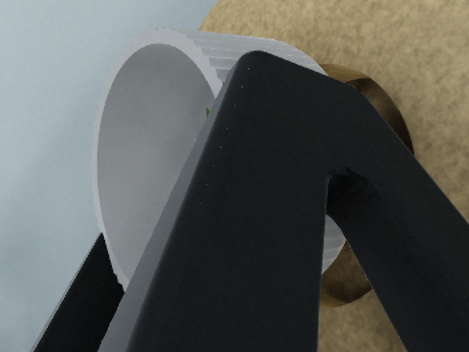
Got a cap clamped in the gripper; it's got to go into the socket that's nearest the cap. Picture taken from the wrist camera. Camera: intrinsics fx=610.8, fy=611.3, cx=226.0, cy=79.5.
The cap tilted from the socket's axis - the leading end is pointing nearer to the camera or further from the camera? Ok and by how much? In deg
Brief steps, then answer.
Leading end at (269, 162)
10 mm back along its center line: (204, 167)
If it were straight, that would be at (209, 154)
The difference has a component of 3.1 px further from the camera
At about 5.43 px/mm, that's 3.1 / 5.43 = 0.6 mm
Its rear end leans asin(0.6 / 10) = 3° that way, so its leading end points nearer to the camera
Final answer: nearer, 3°

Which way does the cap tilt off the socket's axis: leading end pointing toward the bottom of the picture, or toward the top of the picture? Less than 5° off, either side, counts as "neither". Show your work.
Leading end at (269, 162)
10 mm back along its center line: (204, 167)
If it were straight, that would be at (209, 154)
The difference has a component of 14.0 px toward the bottom of the picture
At about 8.7 px/mm, that's 14.0 / 8.7 = 1.6 mm
Its rear end leans asin(1.6 / 10) = 9° that way, so its leading end points toward the top of the picture
Final answer: up

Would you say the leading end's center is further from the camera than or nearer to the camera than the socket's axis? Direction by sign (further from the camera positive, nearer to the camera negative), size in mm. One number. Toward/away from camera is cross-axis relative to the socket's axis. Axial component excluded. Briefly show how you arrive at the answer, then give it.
Leading end at (269, 162), socket at (310, 181)
Gap along the axis ≈ 8.2 mm
Pushed straight in, it lands at (312, 169)
Its miss has a component of 1.2 px nearer to the camera
Scale that way ≈ 5.66 px/mm
Offset = 1.2 / 5.66 = 0.2 mm
Final answer: -0.2

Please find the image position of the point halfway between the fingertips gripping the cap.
(218, 159)

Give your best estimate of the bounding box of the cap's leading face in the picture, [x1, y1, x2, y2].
[200, 41, 365, 289]

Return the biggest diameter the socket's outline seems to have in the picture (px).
246 px

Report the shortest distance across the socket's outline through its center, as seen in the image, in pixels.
186 px

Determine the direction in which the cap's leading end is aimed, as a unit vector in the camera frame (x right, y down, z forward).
[0.80, 0.03, 0.60]
